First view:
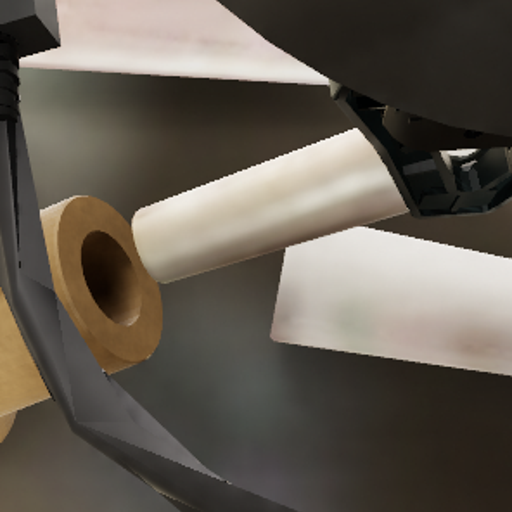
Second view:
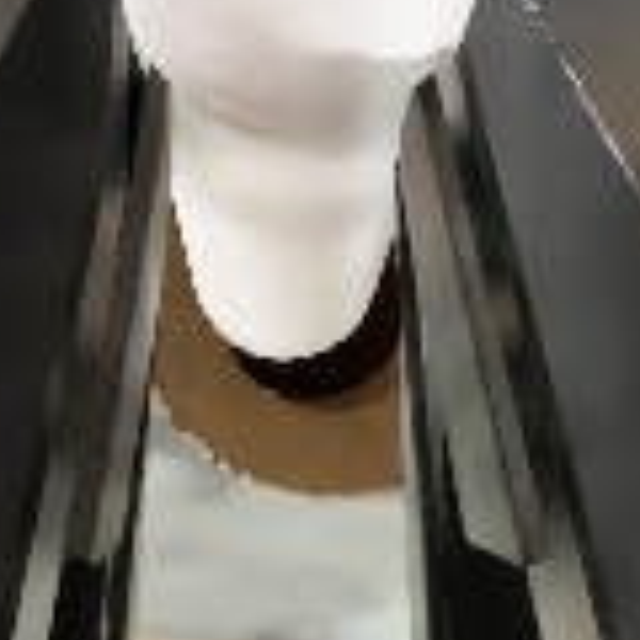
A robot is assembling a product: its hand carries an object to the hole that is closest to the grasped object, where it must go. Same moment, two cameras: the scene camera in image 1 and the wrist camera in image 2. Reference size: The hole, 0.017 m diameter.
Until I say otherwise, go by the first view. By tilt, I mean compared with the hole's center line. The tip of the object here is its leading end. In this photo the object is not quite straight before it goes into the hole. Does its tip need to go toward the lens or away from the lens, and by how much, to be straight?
Away from the lens, 12°
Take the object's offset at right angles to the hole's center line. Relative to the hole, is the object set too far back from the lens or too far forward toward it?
Too far back from the lens, 3.5 mm.
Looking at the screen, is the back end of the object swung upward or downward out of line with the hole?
downward
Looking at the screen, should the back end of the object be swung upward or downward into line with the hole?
upward
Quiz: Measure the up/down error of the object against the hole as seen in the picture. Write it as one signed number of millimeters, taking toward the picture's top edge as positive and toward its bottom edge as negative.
+2.4 mm
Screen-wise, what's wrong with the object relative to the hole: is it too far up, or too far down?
It's too far up on the screen.
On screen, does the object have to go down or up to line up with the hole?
Down
